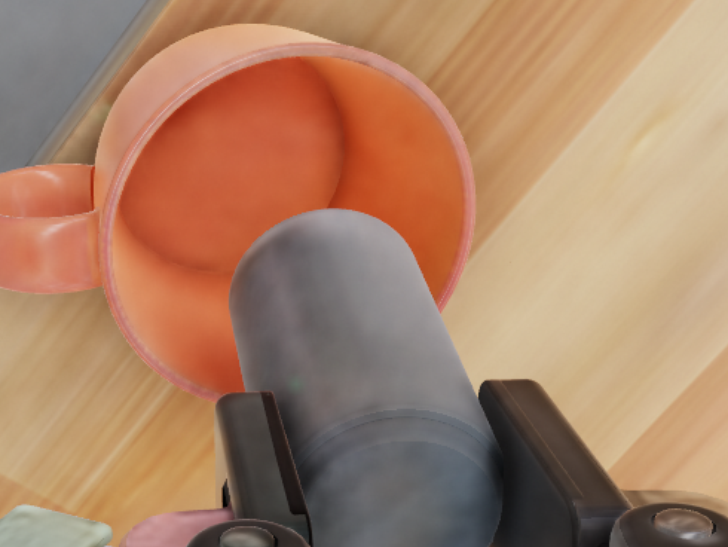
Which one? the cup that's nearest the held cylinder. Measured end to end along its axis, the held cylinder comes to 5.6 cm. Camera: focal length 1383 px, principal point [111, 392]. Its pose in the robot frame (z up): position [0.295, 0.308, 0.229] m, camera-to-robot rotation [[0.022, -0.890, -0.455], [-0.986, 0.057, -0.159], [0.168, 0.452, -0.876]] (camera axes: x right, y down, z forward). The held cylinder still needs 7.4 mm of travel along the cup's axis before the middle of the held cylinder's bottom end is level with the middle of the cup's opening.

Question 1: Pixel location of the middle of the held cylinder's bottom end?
[323, 294]
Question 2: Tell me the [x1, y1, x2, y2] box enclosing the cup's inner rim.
[113, 58, 463, 399]
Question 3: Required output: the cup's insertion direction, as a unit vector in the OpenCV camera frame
[-0.17, -0.45, 0.88]
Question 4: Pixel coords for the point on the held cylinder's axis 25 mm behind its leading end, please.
[352, 384]
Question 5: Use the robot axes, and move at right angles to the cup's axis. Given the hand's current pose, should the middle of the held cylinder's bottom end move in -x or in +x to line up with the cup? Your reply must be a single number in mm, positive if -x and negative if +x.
-6.0
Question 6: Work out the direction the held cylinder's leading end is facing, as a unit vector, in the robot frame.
[0.09, -0.14, -0.99]
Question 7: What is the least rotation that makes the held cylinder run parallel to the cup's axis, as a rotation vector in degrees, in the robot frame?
[8, 5, 0]
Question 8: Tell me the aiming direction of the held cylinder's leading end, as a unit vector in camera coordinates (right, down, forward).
[-0.02, -0.53, 0.84]
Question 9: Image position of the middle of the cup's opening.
[291, 238]
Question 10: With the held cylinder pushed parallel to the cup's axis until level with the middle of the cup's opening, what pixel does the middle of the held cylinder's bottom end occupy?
[308, 275]
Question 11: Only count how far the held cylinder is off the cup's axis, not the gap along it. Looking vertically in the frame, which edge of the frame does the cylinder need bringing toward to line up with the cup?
The top edge
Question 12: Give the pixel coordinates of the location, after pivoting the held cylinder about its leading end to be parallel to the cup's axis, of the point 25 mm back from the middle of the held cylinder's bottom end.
[381, 368]
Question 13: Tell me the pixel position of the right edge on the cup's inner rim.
[464, 227]
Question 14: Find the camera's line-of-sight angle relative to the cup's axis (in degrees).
27°
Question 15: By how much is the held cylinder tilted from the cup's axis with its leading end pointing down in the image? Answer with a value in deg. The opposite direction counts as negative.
-5
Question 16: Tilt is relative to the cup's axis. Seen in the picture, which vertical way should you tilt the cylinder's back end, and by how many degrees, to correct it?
Up, 5°
